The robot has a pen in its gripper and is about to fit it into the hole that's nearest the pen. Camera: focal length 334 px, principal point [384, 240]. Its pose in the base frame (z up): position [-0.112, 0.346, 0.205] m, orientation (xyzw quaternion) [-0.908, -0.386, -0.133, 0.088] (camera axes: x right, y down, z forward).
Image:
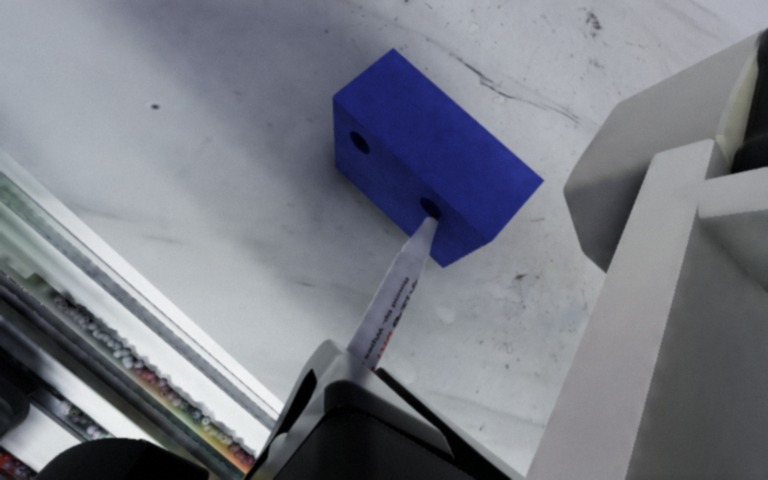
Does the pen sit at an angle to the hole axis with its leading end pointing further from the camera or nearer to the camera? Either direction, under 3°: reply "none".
further
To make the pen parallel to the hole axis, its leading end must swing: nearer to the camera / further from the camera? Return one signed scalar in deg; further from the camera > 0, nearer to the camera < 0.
-9
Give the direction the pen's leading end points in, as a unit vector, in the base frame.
[-0.20, 0.96, -0.20]
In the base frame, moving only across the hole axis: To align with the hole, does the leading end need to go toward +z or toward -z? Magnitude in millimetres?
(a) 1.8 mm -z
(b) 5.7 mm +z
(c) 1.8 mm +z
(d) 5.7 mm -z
a
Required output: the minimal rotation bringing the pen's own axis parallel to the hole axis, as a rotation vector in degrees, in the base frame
[12, 0, -12]
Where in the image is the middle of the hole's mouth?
[430, 208]
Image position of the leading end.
[436, 212]
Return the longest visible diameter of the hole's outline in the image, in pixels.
28 px
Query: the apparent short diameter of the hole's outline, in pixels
12 px
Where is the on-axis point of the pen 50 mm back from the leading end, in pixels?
[386, 308]
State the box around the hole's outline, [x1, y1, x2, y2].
[419, 197, 441, 218]
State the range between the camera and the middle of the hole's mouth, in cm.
15.6 cm
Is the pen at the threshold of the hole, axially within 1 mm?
yes
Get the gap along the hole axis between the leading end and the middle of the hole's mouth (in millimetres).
0.0 mm
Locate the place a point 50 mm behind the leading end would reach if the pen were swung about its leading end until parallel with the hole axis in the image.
[359, 292]
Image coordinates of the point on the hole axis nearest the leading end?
[430, 208]
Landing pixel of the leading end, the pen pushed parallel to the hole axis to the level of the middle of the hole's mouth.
[436, 212]
